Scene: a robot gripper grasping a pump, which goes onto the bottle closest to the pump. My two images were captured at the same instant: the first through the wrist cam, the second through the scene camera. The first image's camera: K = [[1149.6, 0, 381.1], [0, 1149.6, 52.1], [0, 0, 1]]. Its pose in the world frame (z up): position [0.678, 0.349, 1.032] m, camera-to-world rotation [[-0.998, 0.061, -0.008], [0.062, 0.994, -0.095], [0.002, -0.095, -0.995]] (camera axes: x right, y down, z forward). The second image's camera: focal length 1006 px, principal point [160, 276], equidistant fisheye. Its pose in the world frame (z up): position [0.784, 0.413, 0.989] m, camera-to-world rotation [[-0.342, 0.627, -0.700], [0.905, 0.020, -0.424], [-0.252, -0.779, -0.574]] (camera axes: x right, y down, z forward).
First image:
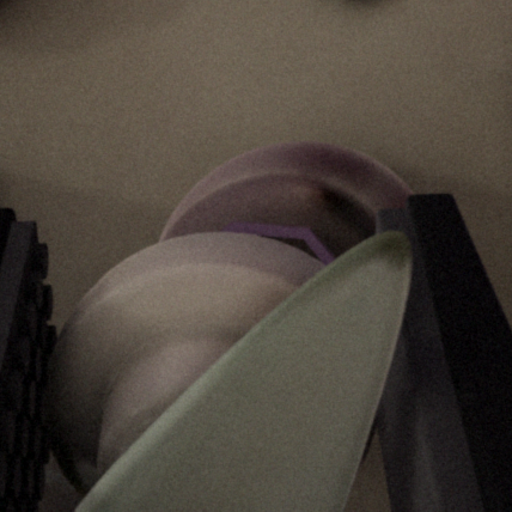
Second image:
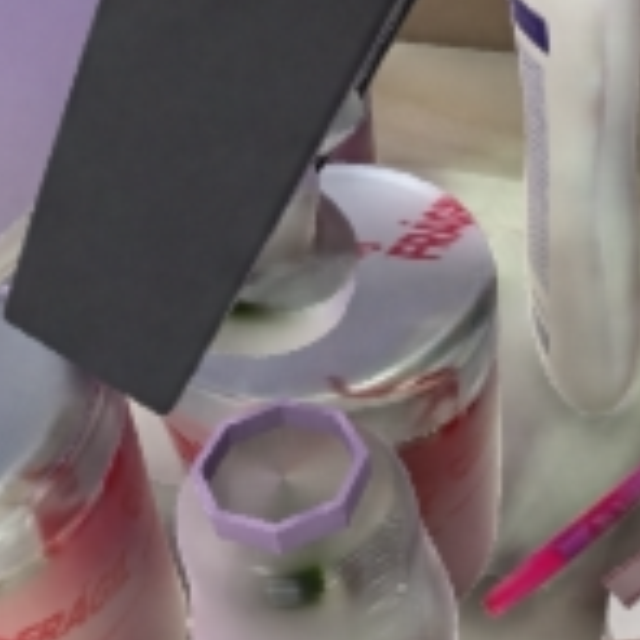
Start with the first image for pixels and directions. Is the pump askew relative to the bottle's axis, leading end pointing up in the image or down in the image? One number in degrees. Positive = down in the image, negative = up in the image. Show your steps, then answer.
Leading end at [222, 369]
20 mm back along its center line: [211, 504]
If it were straight, that would be at [189, 414]
The difference has a component of 95.7 px down in the image
At about 12.65 px/mm, that's 95.7 / 12.65 = 7.6 mm
Its rear end leans asin(7.6 / 20) = 22° that way, so its leading end points up in the image
Answer: -22
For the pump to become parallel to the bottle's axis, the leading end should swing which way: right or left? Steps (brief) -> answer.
Leading end at [222, 369]
20 mm back along its center line: [211, 504]
If it were straight, that would be at [189, 414]
The difference has a component of 20.6 px right
At about 12.29 px/mm, that's 20.6 / 12.29 = 1.7 mm
Its rear end leans asin(1.7 / 20) = 5° that way, so its leading end points left
Answer: Right
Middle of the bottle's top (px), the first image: [261, 321]
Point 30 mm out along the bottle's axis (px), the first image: [231, 362]
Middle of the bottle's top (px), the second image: [278, 460]
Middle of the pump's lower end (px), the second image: [225, 269]
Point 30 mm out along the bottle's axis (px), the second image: [236, 303]
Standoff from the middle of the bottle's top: 35.5 mm
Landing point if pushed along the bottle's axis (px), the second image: [277, 460]
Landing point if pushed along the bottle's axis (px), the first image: [260, 320]
